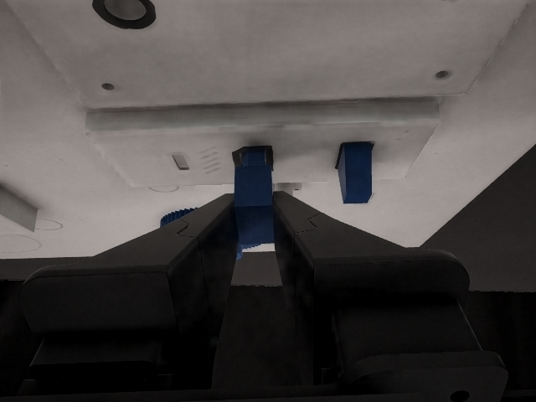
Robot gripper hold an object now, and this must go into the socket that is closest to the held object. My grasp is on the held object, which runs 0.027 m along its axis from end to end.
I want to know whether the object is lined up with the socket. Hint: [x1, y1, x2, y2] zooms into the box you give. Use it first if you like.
[180, 110, 340, 270]
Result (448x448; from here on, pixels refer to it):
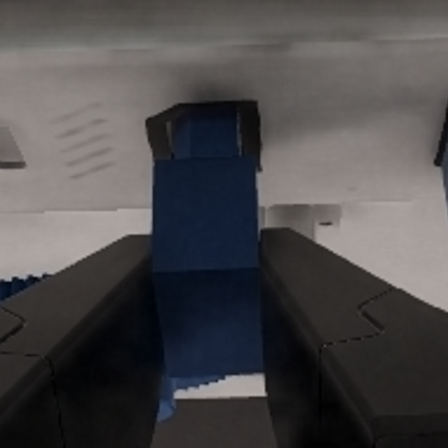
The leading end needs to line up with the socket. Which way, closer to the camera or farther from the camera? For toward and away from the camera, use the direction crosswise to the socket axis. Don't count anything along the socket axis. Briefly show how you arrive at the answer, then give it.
Leading end at (210, 152), socket at (205, 140)
Gap along the axis ≈ 4.8 mm
Pushed straight in, it lands at (209, 118)
Its miss has a component of 21.7 px closer to the camera
Scale that way ≈ 3.23 px/mm
Offset = 21.7 / 3.23 = 6.7 mm
Answer: farther
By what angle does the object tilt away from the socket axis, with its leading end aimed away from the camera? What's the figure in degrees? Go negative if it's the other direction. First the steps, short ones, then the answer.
If it were straight, the object would be seen about 66° from end-on
It's seen about 47° from end-on
Its tail end leans 66 - 47 = 19° closer to the camera, so its leading end points farther from the camera
Answer: 19
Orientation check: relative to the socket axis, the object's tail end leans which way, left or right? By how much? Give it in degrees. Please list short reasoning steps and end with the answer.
Leading end at (210, 152)
20 mm back along its center line: (210, 277)
If it were straight, that would be at (212, 302)
The difference has a component of 1.0 px left
At about 8.32 px/mm, that's 1.0 / 8.32 = 0.1 mm
Its tail end leans asin(0.1 / 20) = 0° that way
Answer: 0 deg
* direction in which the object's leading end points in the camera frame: [-0.02, -0.78, 0.62]
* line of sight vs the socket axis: 66 deg
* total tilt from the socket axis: 19 deg
